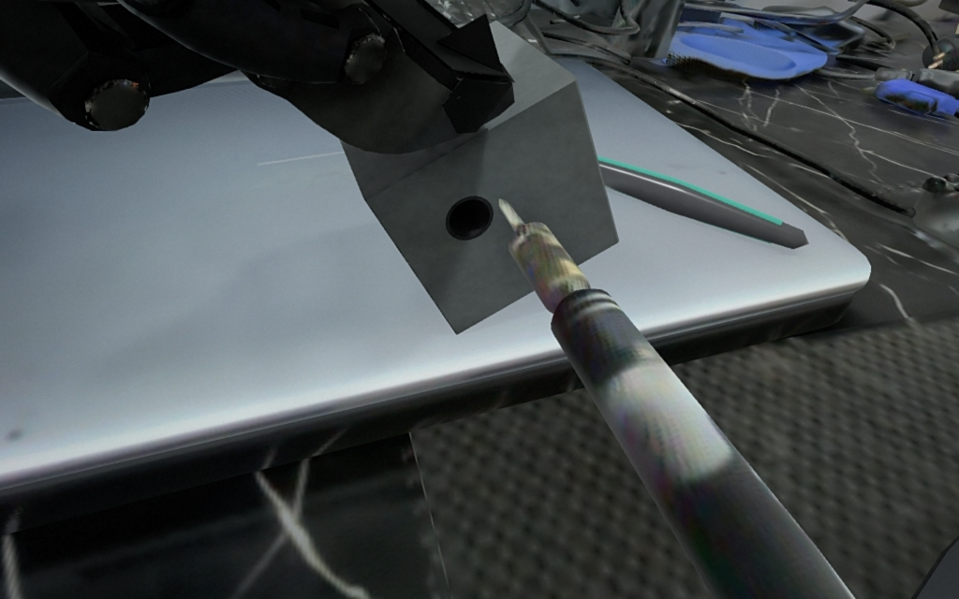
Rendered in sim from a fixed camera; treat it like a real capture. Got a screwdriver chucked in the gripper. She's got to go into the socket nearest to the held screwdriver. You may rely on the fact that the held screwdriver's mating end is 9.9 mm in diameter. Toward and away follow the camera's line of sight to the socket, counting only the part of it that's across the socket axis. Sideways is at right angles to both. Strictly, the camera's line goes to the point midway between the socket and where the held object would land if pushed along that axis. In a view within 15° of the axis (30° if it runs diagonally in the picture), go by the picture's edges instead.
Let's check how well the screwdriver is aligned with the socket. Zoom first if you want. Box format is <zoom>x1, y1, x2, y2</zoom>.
<zoom>380, 130, 580, 330</zoom>
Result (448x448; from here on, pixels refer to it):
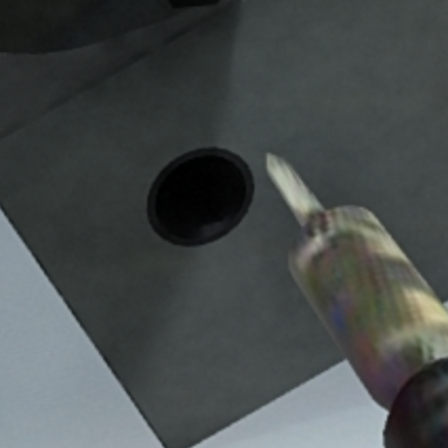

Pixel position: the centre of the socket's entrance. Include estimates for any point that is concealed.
(201, 198)

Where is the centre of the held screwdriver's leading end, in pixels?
(266, 152)

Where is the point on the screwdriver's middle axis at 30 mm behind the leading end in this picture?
(382, 315)

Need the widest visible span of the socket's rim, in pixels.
97 px

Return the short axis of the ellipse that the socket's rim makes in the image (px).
77 px

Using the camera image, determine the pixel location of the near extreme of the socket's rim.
(177, 166)

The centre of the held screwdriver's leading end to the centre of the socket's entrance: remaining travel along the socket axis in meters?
0.0039 m

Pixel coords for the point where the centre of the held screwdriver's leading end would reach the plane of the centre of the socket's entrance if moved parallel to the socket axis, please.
(253, 135)

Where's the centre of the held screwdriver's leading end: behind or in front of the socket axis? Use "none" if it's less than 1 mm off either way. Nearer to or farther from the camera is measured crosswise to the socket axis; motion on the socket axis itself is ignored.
in front

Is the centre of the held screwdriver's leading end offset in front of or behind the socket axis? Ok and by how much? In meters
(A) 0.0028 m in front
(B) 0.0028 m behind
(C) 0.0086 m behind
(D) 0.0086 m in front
A

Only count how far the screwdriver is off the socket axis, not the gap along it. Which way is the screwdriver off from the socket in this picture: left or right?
right

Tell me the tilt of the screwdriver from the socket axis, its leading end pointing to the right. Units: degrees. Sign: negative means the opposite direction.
1
